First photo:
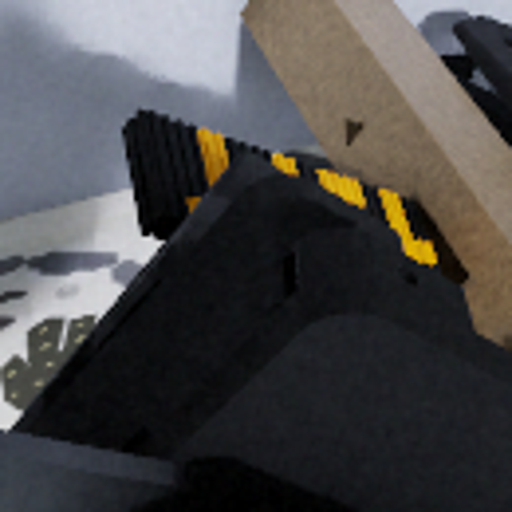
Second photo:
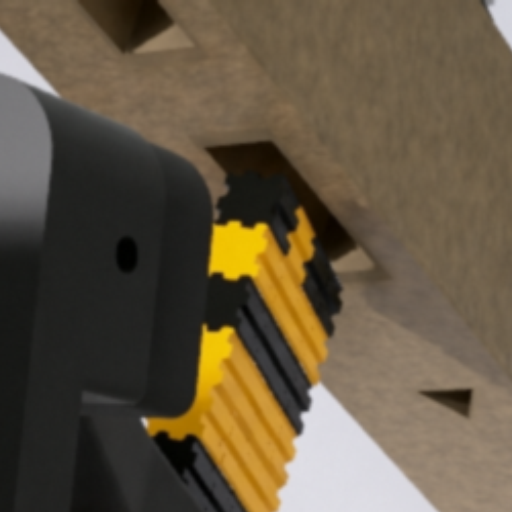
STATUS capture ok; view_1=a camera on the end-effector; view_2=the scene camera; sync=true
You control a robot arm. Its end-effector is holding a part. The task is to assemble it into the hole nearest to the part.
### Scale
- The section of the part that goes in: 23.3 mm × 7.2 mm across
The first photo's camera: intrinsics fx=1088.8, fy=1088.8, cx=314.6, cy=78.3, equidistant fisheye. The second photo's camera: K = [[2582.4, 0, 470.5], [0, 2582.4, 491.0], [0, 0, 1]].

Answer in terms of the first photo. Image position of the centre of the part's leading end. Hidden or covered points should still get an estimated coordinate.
(421, 250)
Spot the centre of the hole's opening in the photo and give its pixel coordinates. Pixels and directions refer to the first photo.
(430, 249)
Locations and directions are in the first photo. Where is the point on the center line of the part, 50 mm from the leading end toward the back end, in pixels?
(254, 202)
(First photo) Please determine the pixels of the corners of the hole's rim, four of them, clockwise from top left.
(417, 197), (470, 276), (444, 304), (394, 224)
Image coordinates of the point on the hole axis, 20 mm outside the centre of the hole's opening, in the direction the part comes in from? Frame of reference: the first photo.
(369, 236)
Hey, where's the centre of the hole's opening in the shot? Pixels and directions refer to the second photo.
(292, 209)
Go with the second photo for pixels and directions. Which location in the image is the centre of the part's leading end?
(288, 229)
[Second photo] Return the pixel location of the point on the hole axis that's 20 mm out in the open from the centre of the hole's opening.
(246, 363)
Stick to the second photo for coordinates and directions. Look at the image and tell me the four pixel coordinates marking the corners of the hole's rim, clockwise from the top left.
(202, 147), (272, 140), (378, 269), (311, 273)
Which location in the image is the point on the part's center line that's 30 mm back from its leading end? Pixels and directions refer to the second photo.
(209, 468)
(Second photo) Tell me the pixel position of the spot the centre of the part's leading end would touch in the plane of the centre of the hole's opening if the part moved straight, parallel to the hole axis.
(295, 207)
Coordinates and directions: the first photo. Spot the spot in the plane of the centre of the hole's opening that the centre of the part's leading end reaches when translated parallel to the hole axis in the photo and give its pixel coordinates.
(430, 252)
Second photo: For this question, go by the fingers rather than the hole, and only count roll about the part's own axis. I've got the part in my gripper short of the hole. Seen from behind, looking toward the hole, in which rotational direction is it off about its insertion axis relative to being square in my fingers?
Clockwise
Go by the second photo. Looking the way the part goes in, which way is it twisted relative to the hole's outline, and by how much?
Clockwise, 13.0°
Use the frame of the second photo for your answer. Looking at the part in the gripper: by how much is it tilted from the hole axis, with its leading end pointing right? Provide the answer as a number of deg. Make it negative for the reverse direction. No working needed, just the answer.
+1.4
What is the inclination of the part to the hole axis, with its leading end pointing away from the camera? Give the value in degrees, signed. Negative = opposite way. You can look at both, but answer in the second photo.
-2.3
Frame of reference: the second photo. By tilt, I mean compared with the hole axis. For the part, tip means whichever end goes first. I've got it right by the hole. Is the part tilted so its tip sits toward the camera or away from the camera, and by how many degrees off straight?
Tip toward the camera, 2.3°
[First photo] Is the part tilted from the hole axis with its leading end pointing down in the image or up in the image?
down
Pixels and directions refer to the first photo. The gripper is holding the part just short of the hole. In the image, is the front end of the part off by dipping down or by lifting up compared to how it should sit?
down
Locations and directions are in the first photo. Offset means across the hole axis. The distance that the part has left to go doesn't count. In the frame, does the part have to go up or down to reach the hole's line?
It has to go up in the frame.
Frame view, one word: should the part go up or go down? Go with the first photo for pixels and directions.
up
